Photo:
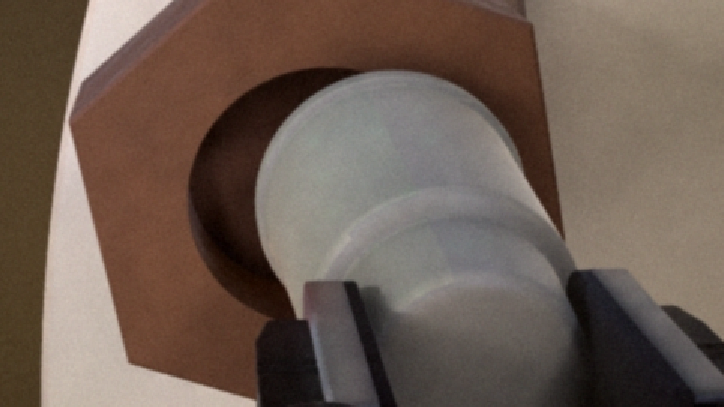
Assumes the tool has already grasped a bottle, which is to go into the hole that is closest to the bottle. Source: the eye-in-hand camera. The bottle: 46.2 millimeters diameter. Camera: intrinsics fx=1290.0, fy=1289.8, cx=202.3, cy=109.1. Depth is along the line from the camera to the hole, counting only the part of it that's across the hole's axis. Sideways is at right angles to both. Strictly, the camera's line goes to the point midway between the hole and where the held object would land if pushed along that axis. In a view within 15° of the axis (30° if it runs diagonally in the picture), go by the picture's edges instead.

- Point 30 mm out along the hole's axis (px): (343, 263)
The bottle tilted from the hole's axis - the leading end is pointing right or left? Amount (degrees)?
0°
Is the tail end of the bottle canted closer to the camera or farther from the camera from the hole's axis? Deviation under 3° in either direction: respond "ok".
ok
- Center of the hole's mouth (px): (324, 200)
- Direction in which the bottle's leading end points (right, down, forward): [-0.02, -0.26, 0.97]
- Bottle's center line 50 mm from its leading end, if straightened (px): (441, 316)
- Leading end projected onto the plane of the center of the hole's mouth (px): (384, 191)
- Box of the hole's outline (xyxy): [187, 67, 460, 327]
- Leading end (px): (387, 198)
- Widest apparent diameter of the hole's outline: 275 px
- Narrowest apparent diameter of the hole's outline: 258 px
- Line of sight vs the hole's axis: 20°
